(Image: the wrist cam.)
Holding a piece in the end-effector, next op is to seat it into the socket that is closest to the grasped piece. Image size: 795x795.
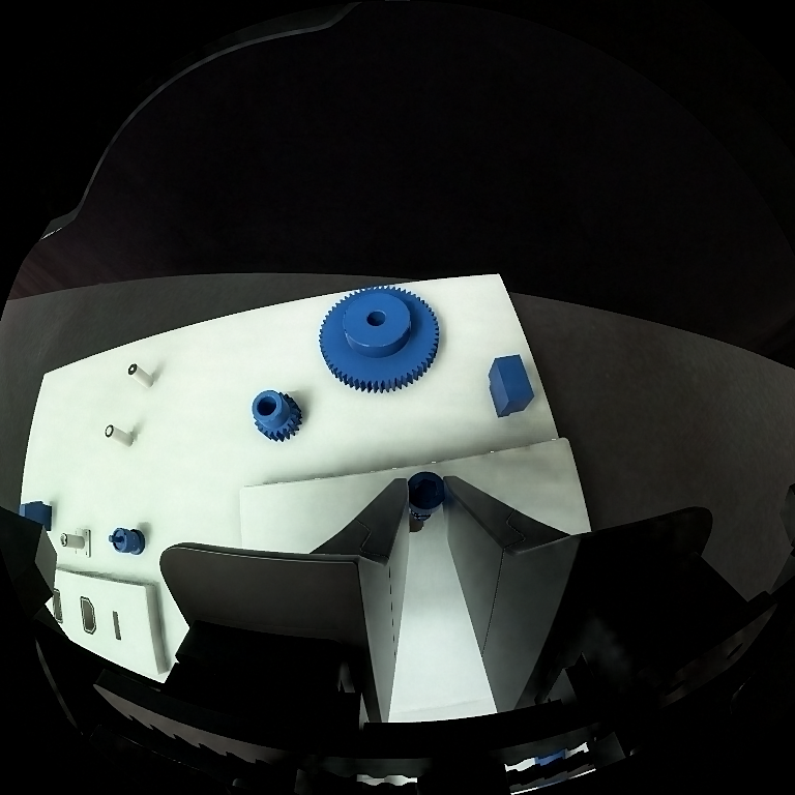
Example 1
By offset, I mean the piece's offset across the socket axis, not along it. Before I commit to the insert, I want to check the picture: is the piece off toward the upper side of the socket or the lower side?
It's off toward the upper side in the picture.
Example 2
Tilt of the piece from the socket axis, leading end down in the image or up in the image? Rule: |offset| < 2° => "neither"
Down
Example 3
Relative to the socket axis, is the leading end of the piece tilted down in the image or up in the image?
Down
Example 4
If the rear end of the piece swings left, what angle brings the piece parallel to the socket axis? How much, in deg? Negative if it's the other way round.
1
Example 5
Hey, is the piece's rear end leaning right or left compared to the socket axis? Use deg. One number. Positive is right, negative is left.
1
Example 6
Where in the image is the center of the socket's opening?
(413, 521)
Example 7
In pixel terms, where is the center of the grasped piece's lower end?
(421, 510)
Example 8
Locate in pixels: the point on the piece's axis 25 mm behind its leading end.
(425, 492)
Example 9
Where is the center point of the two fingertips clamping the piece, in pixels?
(421, 492)
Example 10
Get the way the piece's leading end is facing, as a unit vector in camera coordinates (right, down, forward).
[0.01, 0.53, 0.85]
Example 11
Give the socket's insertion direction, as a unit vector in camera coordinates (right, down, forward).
[0.04, 0.41, 0.91]
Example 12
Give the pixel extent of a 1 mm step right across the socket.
2.5
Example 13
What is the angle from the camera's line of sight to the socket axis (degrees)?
3°
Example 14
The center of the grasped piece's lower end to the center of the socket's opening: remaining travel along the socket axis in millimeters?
Can't tell exactly from nearly end-on: probably 0 to 9 mm. A look from the side would settle it.
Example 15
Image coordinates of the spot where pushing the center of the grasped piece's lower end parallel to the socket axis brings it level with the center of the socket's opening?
(421, 512)
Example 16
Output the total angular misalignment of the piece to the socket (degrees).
8°
